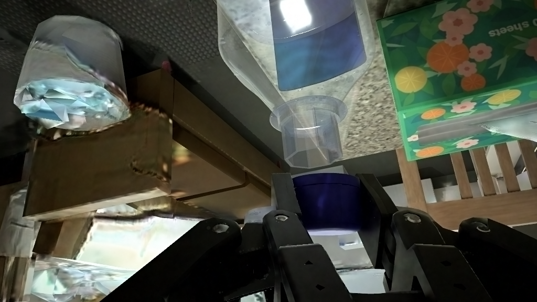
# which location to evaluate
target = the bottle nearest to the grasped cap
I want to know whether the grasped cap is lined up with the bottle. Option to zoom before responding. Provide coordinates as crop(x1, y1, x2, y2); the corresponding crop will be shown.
crop(260, 130, 400, 270)
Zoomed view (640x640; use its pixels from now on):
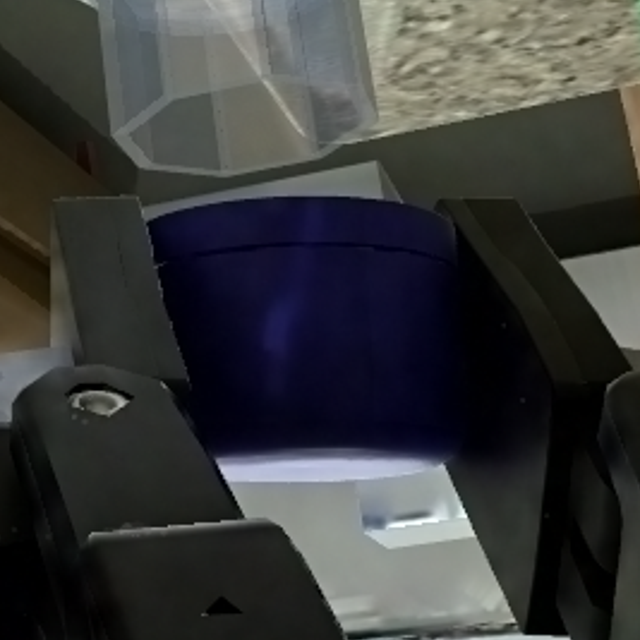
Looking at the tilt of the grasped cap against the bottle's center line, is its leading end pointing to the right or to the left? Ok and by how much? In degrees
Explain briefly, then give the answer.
Leading end at (289, 236)
20 mm back along its center line: (299, 461)
If it were straight, that would be at (321, 457)
The difference has a component of 21.9 px to the left
At about 11.69 px/mm, that's 21.9 / 11.69 = 1.9 mm
Its tail end leans asin(1.9 / 20) = 5° that way, so its leading end points to the right
So: 5 degrees right
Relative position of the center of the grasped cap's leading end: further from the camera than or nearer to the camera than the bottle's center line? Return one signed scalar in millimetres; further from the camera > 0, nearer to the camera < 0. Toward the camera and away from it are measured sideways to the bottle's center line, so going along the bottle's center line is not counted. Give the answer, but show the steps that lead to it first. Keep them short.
Leading end at (289, 236), bottle at (245, 128)
Gap along the axis ≈ 7.9 mm
Pushed straight on, it lands at (277, 154)
Its miss has a component of 29.5 px further from the camera
Scale that way ≈ 3.97 px/mm
Offset = 29.5 / 3.97 = 7.4 mm
So: 7.4
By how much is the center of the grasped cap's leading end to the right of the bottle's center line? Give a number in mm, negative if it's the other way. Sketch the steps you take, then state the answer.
Leading end at (289, 236), bottle at (245, 128)
Gap along the axis ≈ 7.9 mm
Pushed straight on, it lands at (277, 154)
Its miss has a component of 28.0 px to the right
Scale that way ≈ 11.2 px/mm
Offset = 28.0 / 11.2 = 2.5 mm
So: 2.5
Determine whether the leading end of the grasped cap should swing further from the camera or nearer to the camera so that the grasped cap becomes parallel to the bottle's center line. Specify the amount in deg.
5 degrees further
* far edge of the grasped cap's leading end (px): (294, 270)
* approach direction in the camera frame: [-0.08, -0.92, 0.39]
